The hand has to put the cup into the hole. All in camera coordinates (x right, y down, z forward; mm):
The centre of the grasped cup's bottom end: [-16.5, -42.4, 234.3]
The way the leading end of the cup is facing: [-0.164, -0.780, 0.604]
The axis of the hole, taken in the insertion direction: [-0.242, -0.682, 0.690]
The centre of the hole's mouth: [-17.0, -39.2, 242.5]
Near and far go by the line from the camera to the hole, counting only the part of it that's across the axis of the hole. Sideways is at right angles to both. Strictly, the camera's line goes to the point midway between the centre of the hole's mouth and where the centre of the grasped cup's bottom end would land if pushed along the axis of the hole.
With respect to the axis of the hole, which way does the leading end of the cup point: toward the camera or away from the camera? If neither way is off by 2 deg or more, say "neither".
toward
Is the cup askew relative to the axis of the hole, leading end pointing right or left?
right
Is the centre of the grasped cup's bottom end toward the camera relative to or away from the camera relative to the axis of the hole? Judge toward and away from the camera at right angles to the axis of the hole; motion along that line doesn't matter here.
toward
